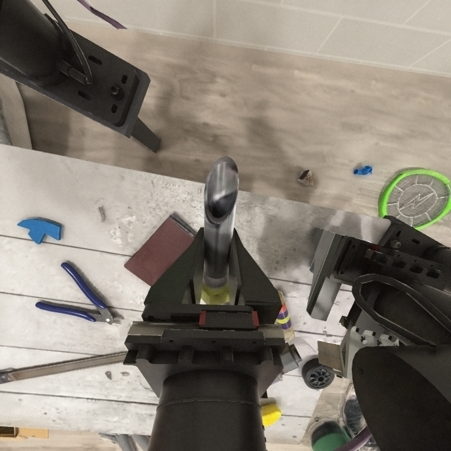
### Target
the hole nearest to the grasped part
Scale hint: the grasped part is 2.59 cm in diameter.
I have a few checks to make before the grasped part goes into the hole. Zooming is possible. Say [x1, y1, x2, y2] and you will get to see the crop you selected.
[130, 190, 270, 330]
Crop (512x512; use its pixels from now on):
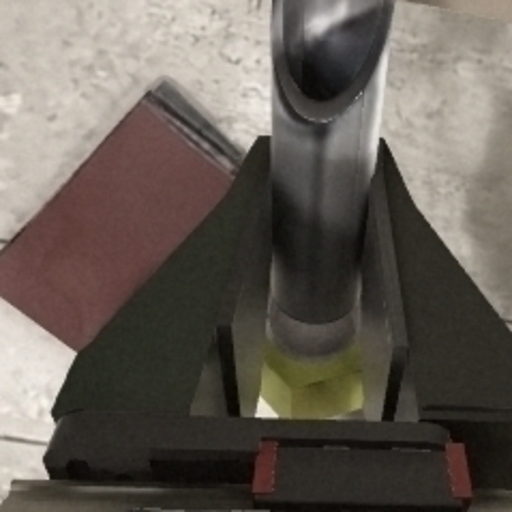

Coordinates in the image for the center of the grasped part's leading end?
(316, 287)

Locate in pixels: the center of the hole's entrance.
(313, 313)

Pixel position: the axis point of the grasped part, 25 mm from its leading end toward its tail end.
(320, 224)

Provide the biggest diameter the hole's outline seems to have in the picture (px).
90

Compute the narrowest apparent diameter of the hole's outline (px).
84

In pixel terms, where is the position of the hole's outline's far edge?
(316, 274)

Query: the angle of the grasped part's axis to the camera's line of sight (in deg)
41

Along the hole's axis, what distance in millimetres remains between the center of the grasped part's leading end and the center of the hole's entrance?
16.0 mm

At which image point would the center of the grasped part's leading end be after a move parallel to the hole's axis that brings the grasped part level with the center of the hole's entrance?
(314, 314)

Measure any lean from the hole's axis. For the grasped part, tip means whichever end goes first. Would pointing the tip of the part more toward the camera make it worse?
Yes

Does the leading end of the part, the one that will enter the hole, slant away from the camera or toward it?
toward
